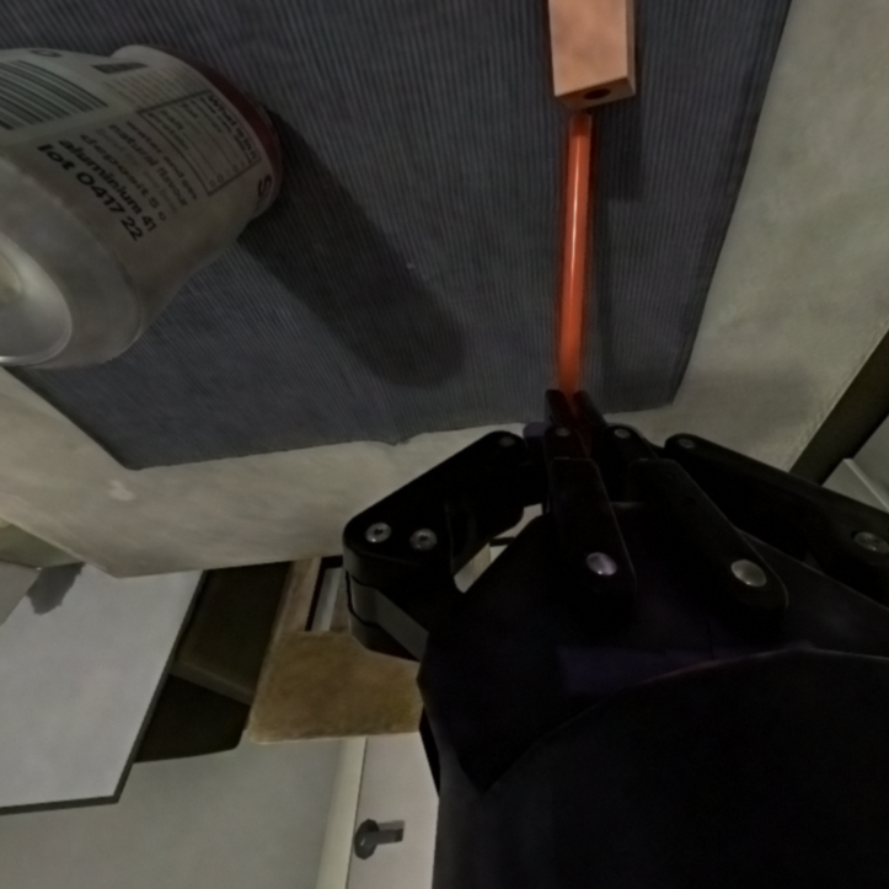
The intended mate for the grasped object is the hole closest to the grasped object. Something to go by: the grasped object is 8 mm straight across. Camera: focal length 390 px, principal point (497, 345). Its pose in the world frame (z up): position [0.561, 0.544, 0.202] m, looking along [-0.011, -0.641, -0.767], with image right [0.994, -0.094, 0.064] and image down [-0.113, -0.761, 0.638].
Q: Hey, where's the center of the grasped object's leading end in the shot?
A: (580, 118)

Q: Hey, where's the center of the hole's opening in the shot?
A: (596, 94)

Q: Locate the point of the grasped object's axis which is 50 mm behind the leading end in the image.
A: (574, 248)

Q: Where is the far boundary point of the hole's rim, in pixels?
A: (596, 98)

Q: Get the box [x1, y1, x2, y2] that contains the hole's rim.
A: [582, 89, 611, 99]

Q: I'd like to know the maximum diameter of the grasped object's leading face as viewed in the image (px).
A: 21 px

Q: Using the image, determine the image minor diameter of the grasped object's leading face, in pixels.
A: 9 px

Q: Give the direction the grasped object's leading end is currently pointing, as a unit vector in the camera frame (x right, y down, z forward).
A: [0.03, -0.99, -0.12]

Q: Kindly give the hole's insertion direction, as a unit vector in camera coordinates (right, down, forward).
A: [-0.11, -0.96, -0.26]

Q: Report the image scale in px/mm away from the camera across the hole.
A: 0.9

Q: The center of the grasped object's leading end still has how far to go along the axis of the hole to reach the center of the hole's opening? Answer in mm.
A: 1.3 mm

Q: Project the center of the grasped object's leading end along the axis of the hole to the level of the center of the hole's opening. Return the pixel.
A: (580, 114)

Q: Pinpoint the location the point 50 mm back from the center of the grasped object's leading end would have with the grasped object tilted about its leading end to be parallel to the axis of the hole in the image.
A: (587, 248)

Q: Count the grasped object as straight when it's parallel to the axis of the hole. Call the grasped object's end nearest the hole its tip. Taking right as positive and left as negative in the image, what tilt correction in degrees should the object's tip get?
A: -6°

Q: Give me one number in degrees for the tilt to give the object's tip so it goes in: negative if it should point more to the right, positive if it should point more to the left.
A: +6°

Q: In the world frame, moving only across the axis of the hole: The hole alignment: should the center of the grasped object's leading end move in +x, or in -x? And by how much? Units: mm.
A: +x, 0.8 mm

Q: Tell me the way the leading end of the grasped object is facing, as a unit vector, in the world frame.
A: [0.14, 0.83, -0.54]

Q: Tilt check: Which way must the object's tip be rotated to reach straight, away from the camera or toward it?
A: The tip must be rotated 10° toward the camera.

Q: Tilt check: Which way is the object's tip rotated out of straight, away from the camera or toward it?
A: The tip is rotated 10° away from the camera.

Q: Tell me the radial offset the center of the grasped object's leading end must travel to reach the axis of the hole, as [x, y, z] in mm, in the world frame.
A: [0.8, 8.9, 19.3]

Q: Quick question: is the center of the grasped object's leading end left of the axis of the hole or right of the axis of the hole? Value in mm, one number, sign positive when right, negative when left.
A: -6.0

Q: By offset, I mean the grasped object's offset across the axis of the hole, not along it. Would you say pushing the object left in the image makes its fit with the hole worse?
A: Yes

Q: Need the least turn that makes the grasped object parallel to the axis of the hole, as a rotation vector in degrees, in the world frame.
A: [8, 3, 7]

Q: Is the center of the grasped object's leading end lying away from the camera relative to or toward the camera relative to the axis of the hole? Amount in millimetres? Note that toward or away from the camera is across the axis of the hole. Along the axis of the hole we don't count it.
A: Away, 20.4 mm

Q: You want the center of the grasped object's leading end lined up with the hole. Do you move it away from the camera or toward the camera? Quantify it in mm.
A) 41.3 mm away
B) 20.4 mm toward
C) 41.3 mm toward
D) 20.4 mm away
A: B
